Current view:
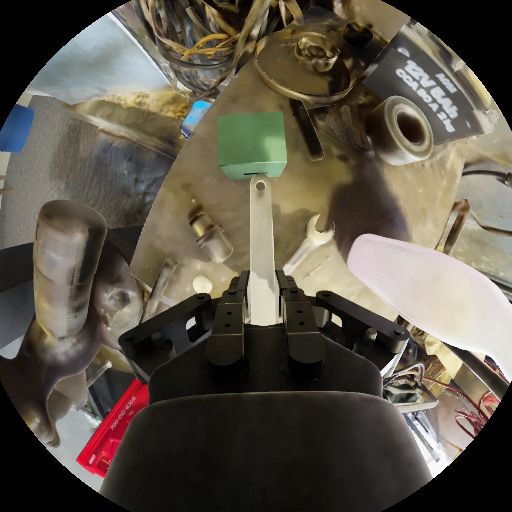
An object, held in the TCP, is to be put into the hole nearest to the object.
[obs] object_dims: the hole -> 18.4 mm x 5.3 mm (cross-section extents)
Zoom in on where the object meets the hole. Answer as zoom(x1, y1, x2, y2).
zoom(200, 160, 300, 260)
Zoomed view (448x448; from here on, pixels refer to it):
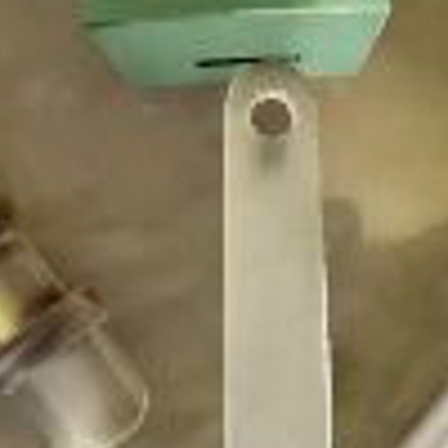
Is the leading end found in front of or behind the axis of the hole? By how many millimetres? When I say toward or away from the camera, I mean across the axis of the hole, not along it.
Hard to tell from this view: somewhere between 12 mm in front and 4 mm behind. I'd look again from closer, or from another side.
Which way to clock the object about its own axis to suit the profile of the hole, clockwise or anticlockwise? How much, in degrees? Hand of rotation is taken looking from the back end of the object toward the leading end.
anticlockwise, 1°
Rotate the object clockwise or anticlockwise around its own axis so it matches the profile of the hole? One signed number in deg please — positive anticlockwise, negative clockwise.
1
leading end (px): (269, 60)
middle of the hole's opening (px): (248, 60)
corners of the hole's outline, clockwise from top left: (193, 61), (302, 54), (301, 61), (196, 67)
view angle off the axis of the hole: 77°
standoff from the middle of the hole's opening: 1 mm
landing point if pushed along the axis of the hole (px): (268, 54)
